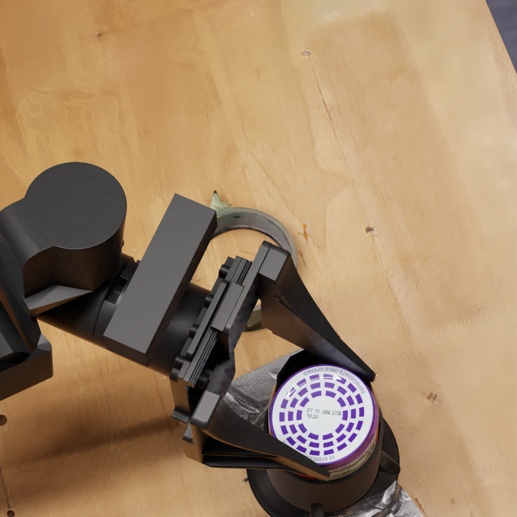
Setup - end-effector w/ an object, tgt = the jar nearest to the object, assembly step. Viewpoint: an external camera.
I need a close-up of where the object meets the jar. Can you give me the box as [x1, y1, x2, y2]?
[200, 277, 440, 517]
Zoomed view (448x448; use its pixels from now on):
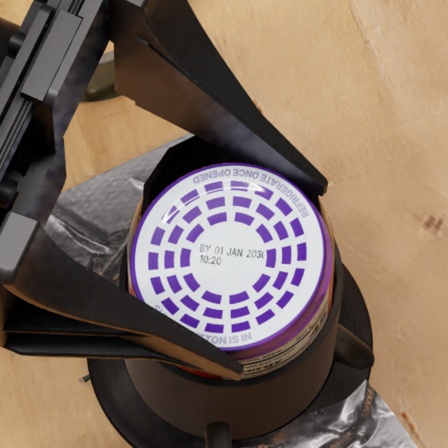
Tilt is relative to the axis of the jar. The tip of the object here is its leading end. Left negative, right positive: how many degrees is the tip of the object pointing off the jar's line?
10°
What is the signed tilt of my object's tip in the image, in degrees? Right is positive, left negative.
10°
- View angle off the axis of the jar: 22 deg
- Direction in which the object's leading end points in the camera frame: [0.21, 0.40, 0.89]
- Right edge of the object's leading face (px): [332, 258]
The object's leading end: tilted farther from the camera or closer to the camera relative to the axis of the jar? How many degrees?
2 deg farther
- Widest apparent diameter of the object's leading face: 203 px
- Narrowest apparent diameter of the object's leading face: 188 px
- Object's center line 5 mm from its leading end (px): [229, 260]
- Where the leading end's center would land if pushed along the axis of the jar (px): [232, 276]
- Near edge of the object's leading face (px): [233, 362]
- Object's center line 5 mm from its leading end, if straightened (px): [232, 259]
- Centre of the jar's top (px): [230, 209]
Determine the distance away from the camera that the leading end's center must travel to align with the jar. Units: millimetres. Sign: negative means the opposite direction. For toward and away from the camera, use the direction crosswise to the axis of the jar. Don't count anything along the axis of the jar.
+23.9
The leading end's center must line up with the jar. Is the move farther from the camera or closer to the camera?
Farther
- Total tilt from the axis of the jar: 11 deg
